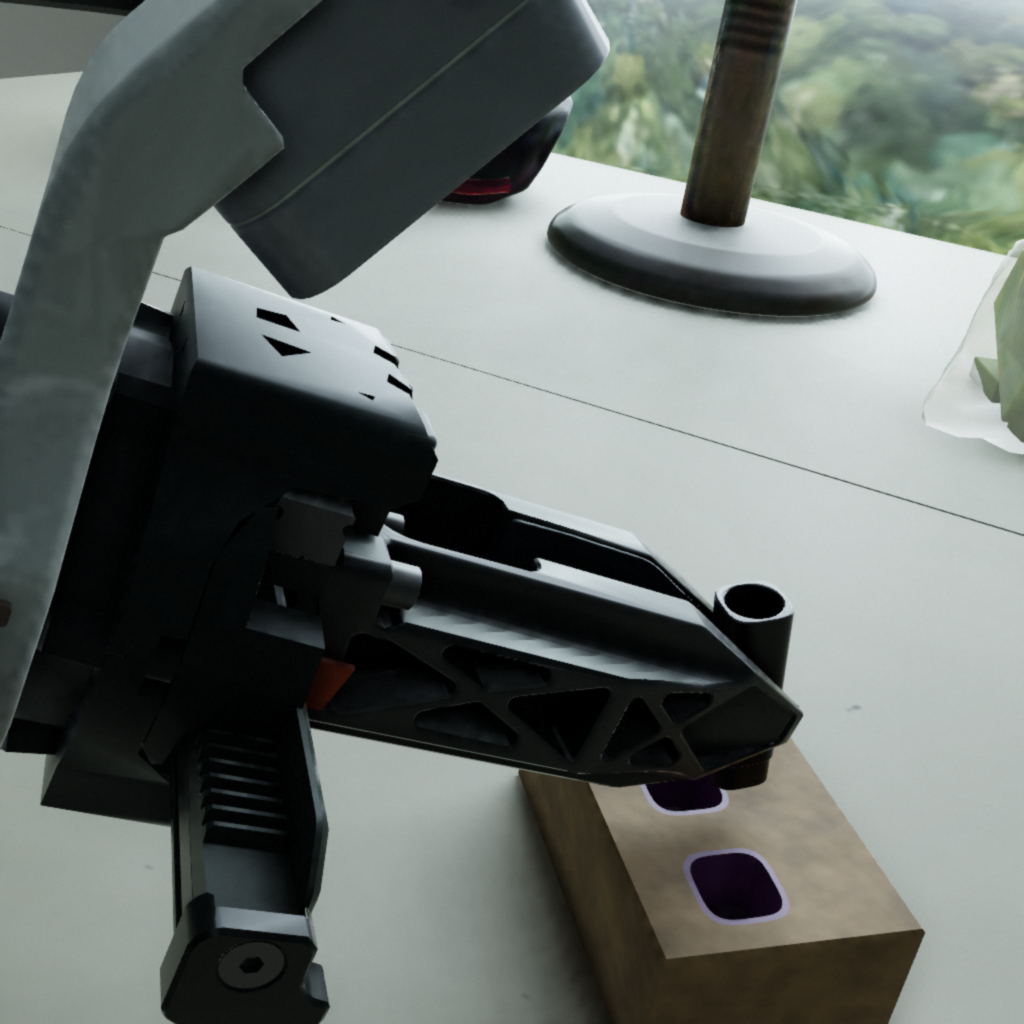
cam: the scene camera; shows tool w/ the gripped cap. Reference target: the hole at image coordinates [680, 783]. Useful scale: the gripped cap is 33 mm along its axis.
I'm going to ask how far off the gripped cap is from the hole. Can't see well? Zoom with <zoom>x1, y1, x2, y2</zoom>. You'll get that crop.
<zoom>570, 610, 950, 990</zoom>
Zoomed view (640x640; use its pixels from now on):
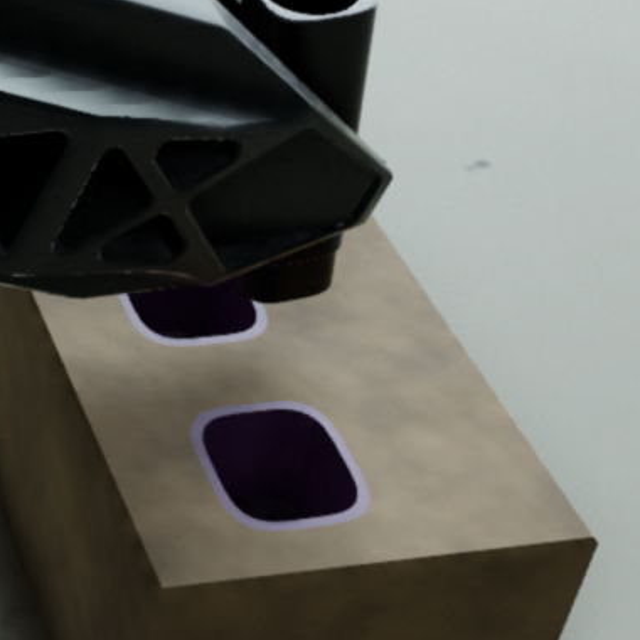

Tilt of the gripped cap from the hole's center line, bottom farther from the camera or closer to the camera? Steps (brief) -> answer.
Bottom at x=275, y=270
30 mm back along its center line: x=307, y=13
If it were straight, that would be at x=347, y=11
The difference has a component of 9.5 px closer to the camera
At about 5.59 px/mm, that's 9.5 / 5.59 = 1.7 mm
Its tail end leans asin(1.7 / 30) = 3° that way, so its bottom points farther from the camera
Answer: farther

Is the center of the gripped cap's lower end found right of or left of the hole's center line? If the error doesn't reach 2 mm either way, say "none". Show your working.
Bottom at x=275, y=270, hole at x=186, y=291
Gap along the axis ≈ 7.7 mm
Pushed straight in, it lands at x=258, y=330
Its miss has a component of 79.7 px right
Scale that way ≈ 10.27 px/mm
Offset = 79.7 / 10.27 = 7.8 mm
Answer: right

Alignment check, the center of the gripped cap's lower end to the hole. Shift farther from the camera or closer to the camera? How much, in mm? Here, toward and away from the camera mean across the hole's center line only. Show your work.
Bottom at x=275, y=270, hole at x=186, y=291
Gap along the axis ≈ 7.7 mm
Pushed straight in, it lands at x=258, y=330
Its miss has a component of 16.0 px closer to the camera
Scale that way ≈ 6.41 px/mm
Offset = 16.0 / 6.41 = 2.5 mm
Answer: 2.5 mm farther

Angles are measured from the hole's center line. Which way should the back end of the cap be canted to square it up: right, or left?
It should be canted right.

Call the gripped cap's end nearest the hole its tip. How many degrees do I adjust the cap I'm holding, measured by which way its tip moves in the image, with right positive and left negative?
-6°
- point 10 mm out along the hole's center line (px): x=206, y=213
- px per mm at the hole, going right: 10.1
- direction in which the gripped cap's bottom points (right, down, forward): [0.00, 0.87, 0.49]
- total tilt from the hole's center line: 7 degrees
